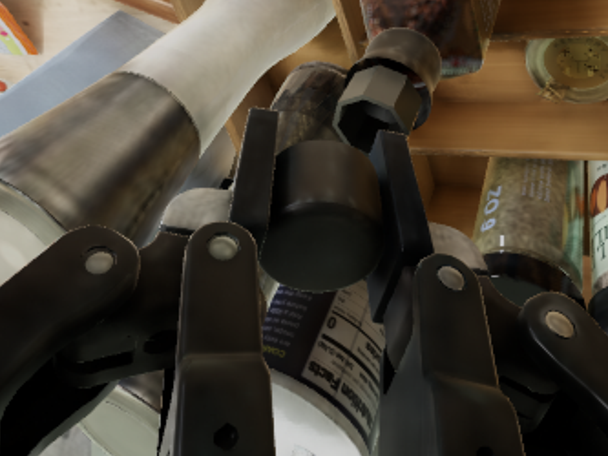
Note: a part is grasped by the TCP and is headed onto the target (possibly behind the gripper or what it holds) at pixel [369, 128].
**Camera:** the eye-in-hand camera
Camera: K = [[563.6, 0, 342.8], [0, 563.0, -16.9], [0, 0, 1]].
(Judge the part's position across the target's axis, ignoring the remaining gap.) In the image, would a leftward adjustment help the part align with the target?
No
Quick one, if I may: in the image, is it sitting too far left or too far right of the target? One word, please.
left
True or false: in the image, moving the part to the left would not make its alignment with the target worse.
False
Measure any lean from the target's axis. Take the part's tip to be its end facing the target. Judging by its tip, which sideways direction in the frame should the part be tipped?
Right
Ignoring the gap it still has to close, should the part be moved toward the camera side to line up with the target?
No
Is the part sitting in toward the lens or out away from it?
in
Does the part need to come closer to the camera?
No.
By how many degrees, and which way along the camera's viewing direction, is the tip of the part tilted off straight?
8° away from the camera
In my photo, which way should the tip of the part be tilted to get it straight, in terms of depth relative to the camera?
Toward the camera
